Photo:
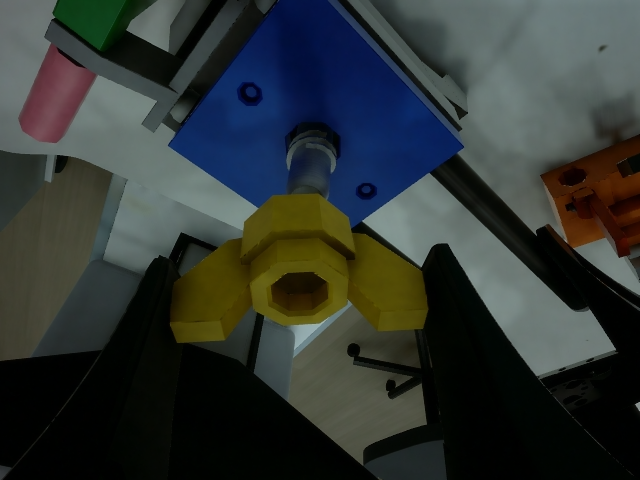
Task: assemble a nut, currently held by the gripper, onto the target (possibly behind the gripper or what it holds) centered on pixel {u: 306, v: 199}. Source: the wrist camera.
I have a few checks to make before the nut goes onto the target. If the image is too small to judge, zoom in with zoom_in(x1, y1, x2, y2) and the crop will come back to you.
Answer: zoom_in(180, 160, 420, 400)
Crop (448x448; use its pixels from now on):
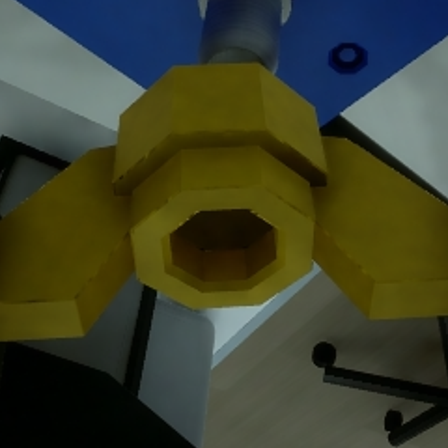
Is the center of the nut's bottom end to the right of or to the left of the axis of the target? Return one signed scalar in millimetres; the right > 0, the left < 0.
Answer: -1.4
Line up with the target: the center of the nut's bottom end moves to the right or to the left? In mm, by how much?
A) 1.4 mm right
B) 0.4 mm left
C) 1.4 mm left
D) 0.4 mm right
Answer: A
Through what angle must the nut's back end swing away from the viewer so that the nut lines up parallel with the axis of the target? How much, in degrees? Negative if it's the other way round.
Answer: 4
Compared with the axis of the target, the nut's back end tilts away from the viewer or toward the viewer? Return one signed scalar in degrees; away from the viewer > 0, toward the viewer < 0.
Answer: -4
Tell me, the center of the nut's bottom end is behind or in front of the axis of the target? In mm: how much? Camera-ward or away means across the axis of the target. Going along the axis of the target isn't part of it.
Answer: Behind, 3.2 mm
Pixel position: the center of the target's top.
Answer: (235, 72)
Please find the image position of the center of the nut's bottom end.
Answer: (219, 139)
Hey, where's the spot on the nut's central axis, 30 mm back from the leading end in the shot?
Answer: (225, 267)
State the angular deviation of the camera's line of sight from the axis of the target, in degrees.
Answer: 39°
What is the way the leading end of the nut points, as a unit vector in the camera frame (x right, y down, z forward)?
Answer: [-0.07, -0.66, 0.75]
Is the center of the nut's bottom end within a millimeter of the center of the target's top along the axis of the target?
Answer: No
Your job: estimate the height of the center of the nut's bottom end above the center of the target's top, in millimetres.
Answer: 15.8 mm
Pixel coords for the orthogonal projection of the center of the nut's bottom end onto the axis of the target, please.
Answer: (228, 127)
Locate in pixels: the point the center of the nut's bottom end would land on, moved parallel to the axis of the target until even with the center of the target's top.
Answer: (226, 84)
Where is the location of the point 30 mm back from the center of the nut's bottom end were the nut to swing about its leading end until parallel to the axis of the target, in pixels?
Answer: (200, 274)
